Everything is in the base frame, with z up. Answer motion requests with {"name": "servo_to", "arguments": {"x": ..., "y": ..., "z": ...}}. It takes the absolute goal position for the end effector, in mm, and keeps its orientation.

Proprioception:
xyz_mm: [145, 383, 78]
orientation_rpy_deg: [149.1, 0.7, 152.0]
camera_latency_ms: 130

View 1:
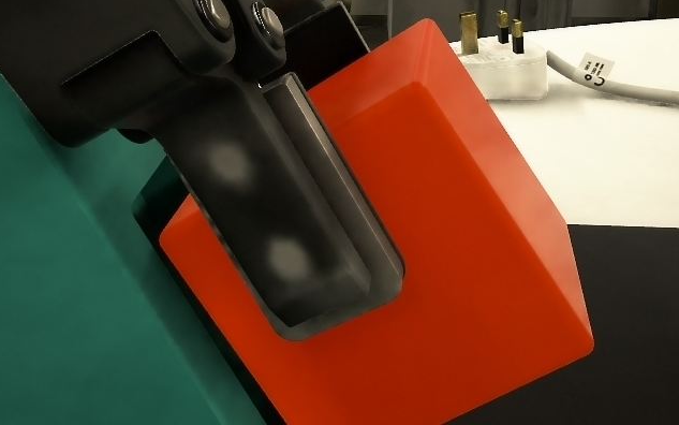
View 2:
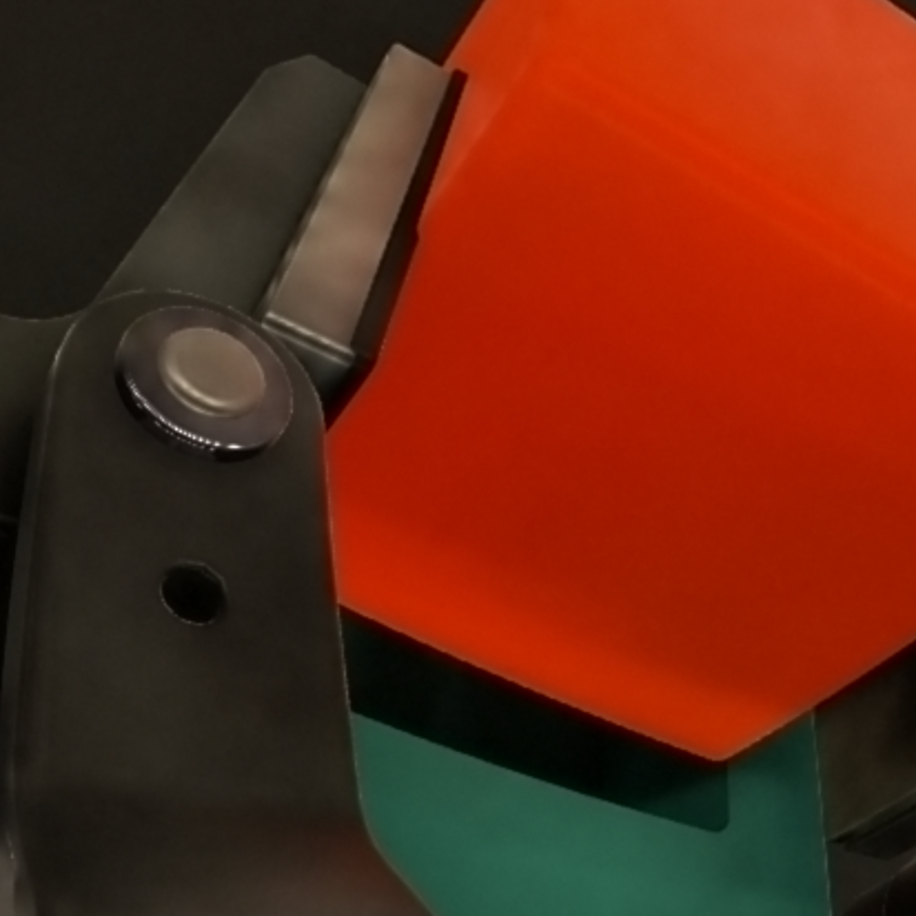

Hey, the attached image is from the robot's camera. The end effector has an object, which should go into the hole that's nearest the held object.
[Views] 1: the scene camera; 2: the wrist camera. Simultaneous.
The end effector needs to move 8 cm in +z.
{"name": "servo_to", "arguments": {"x": 145, "y": 383, "z": 158}}
